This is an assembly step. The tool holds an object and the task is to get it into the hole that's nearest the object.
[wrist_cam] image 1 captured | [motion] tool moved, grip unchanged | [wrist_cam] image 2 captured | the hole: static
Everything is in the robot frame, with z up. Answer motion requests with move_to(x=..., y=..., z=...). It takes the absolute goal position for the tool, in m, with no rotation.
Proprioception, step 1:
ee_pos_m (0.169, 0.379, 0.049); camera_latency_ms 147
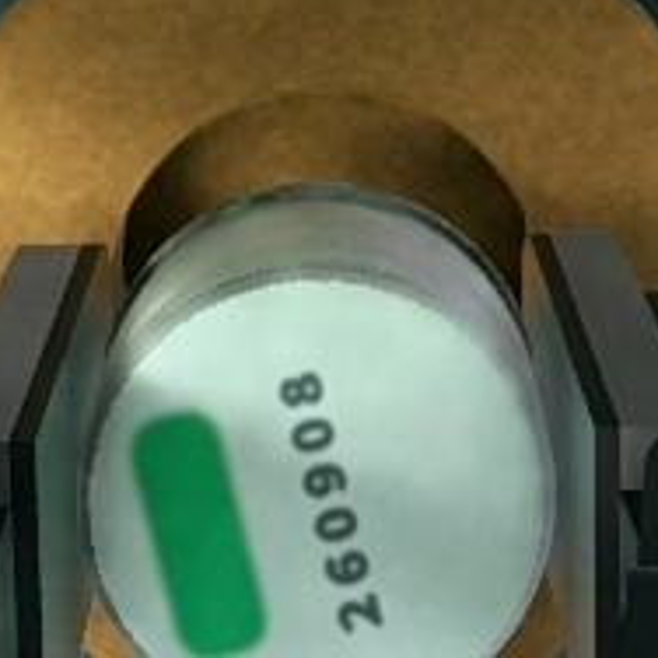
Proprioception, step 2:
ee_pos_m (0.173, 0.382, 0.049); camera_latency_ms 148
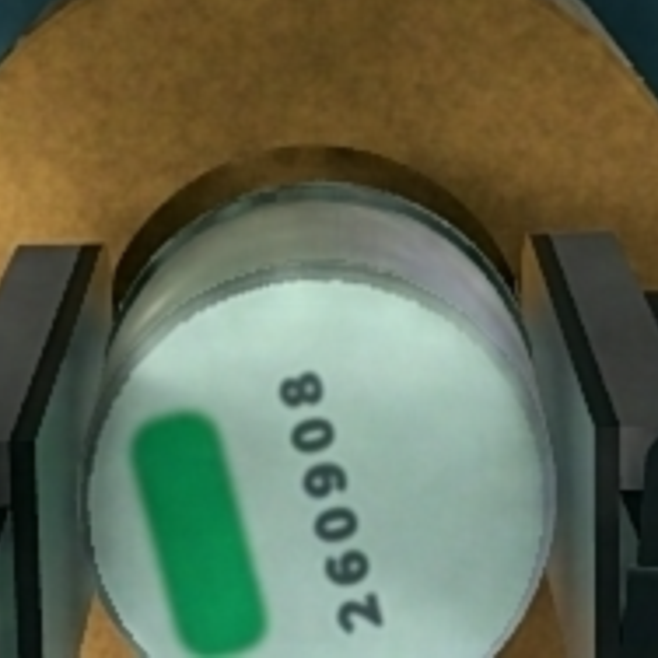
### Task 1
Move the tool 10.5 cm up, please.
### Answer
move_to(x=0.173, y=0.382, z=0.154)
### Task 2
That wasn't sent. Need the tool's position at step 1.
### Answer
(0.169, 0.379, 0.049)
